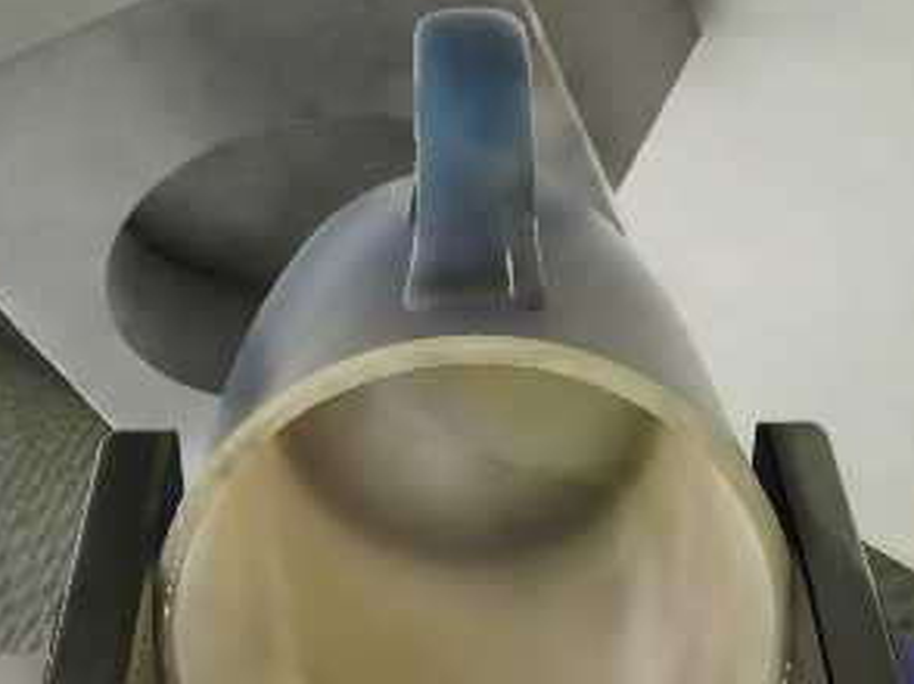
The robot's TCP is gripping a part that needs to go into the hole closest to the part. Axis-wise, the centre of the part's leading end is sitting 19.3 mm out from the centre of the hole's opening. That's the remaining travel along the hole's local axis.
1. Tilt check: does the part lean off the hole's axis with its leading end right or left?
Right
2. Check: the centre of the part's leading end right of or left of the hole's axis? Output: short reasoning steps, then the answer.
Leading end at x=466, y=355, hole at x=321, y=270
Gap along the axis ≈ 19.3 mm
Pushed straight in, it lands at x=438, y=250
Its miss has a component of 118.4 px right
Scale that way ≈ 7.02 px/mm
Offset = 118.4 / 7.02 = 16.9 mm
=> Right
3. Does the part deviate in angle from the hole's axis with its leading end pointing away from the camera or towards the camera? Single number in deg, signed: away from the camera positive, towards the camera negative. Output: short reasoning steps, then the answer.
If it were straight, the part would be seen about 53° from end-on
It's seen about 24° from end-on
Its tail end leans 53 - 24 = 29° towards the camera, so its leading end points away from the camera
=> +29
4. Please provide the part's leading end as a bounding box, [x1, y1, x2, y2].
[266, 165, 665, 534]
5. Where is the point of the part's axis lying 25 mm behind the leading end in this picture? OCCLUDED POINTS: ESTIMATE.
x=469, y=441
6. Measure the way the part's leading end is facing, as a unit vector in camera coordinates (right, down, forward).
[-0.01, -0.25, 0.97]
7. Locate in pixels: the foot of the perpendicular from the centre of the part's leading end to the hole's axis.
x=342, y=378
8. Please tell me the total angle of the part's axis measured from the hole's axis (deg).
30
